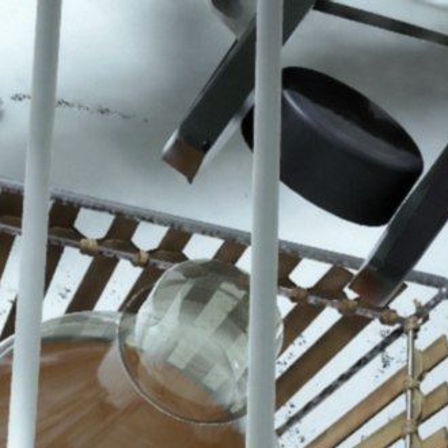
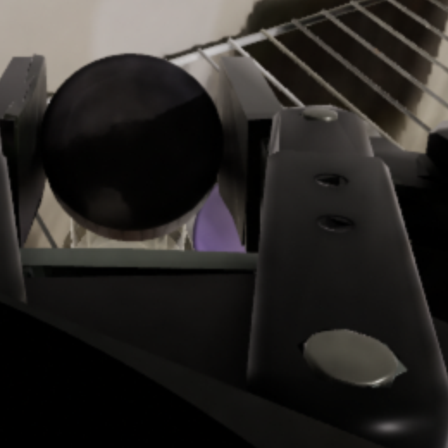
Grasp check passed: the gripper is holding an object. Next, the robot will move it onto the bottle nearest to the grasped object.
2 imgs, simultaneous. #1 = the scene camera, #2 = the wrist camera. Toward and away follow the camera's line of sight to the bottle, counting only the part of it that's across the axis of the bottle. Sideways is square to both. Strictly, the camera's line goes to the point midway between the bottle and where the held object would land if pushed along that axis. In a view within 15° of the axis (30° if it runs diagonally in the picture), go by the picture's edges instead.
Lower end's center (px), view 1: (315, 171)
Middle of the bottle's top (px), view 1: (219, 315)
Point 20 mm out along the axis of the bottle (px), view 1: (257, 255)
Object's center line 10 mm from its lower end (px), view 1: (347, 124)
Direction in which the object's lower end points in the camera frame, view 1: [-0.51, 0.76, 0.40]
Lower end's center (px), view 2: (130, 154)
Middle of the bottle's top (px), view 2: (128, 215)
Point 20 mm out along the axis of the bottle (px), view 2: (129, 147)
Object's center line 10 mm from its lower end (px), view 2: (130, 139)
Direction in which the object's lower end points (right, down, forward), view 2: [0.06, 0.32, 0.95]
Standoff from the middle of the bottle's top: 31 mm
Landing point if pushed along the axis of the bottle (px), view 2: (128, 266)
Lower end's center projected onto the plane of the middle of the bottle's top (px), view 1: (254, 266)

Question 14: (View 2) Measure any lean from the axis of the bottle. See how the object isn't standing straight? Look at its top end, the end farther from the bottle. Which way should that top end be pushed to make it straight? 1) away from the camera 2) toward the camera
1

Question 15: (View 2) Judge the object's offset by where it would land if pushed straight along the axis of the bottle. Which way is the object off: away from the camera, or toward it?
toward

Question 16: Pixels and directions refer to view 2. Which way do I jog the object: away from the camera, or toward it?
away

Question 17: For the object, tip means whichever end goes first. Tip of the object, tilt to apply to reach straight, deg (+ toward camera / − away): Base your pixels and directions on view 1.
-31°

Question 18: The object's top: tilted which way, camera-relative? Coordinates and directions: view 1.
Away from the camera.

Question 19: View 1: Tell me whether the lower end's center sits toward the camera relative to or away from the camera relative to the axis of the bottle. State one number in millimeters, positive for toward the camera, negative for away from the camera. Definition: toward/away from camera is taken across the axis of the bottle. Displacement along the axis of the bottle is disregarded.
-13

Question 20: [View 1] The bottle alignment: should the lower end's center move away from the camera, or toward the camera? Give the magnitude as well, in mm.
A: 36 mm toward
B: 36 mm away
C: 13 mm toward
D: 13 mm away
C

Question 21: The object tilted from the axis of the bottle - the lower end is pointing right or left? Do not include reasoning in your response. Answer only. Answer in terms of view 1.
Left

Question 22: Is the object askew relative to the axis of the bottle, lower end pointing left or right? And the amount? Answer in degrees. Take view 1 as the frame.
2° left
